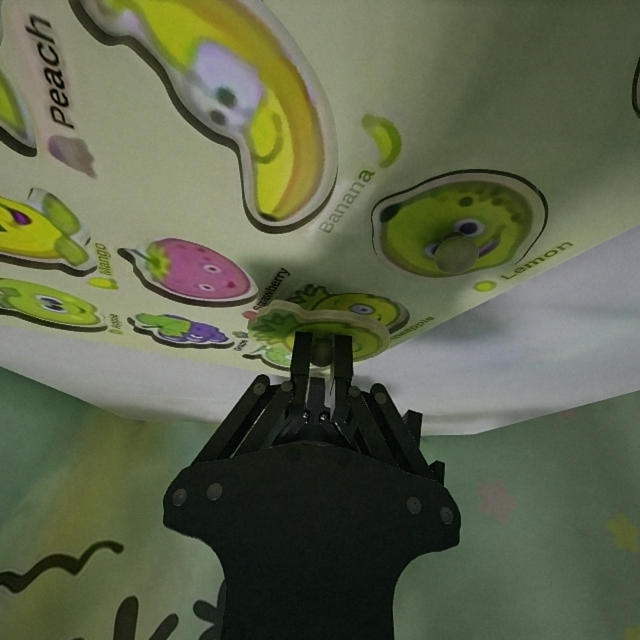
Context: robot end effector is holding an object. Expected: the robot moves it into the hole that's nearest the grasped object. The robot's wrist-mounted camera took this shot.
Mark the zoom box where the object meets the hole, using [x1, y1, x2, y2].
[130, 170, 450, 490]
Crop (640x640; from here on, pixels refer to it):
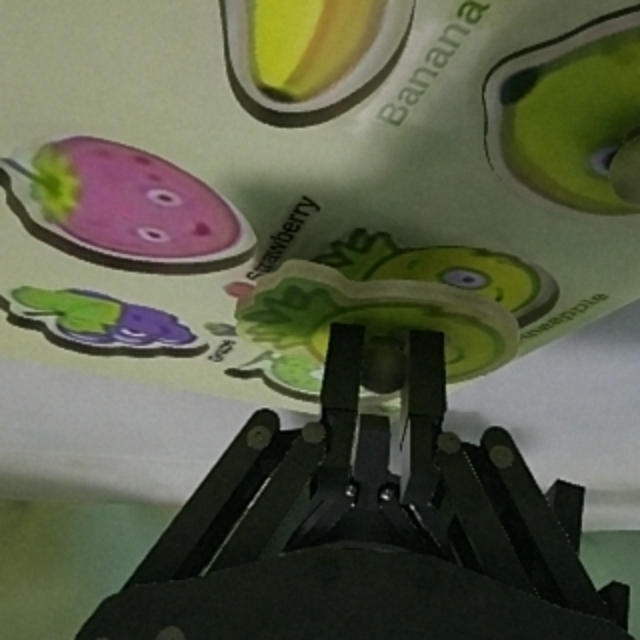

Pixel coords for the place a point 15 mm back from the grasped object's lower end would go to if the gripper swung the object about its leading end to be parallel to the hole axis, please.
[374, 388]

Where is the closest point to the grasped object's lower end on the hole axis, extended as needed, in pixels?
[426, 341]

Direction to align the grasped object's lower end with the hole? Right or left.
right

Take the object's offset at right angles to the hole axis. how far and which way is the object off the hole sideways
11.4 mm left

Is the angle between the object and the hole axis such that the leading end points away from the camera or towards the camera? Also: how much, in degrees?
away, 1°

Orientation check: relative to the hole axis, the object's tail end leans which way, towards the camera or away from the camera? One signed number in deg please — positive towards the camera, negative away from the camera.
1

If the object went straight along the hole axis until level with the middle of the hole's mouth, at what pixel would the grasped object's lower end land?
[381, 275]

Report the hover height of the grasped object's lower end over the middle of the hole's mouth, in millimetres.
12.9 mm

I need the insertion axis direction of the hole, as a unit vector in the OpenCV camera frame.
[0.05, -0.89, 0.45]

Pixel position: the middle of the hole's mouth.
[427, 293]

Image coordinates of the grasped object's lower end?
[378, 325]

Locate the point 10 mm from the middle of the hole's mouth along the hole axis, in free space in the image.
[427, 330]

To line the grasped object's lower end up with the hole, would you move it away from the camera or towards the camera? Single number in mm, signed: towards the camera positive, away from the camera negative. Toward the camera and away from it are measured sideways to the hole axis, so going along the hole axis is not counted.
-8.4

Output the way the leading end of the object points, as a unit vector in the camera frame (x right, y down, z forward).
[0.06, -0.89, 0.46]
